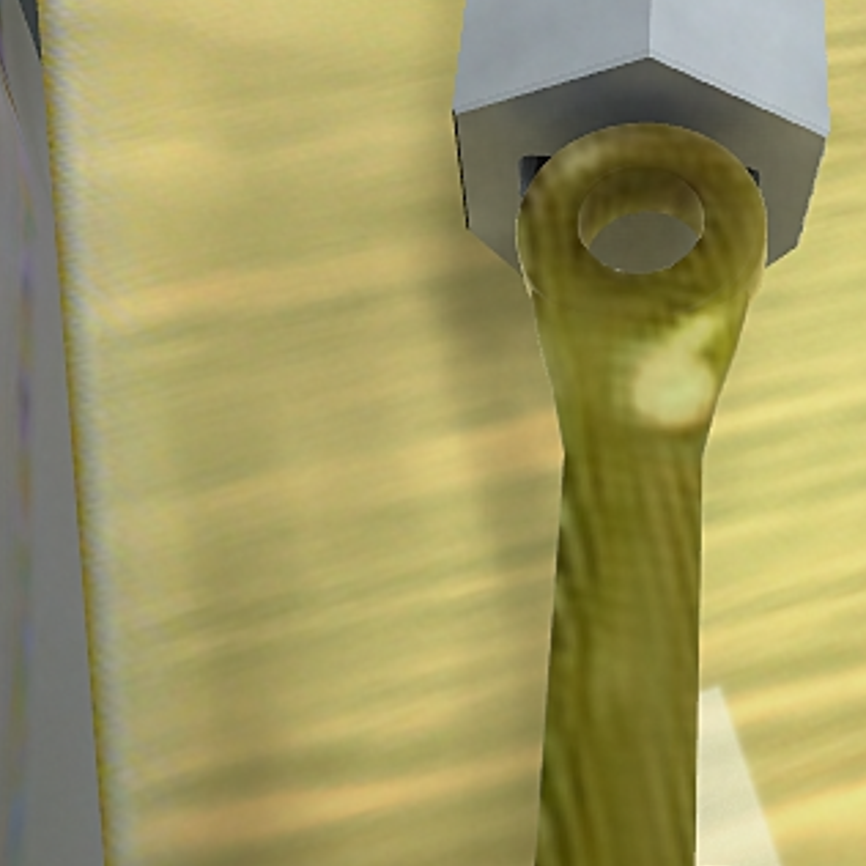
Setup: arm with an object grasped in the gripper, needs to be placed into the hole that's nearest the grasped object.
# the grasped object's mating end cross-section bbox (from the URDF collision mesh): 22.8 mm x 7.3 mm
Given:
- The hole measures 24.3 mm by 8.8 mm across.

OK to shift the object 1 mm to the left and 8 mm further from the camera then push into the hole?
No. Roll the object 6.2° clockwise, as seen from its rear end. Then make that move, and slide it straight in.
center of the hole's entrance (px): (638, 186)
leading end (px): (647, 140)
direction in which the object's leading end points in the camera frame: [-0.01, -0.86, 0.52]
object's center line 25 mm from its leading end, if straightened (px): (639, 372)
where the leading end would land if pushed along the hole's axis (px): (647, 136)
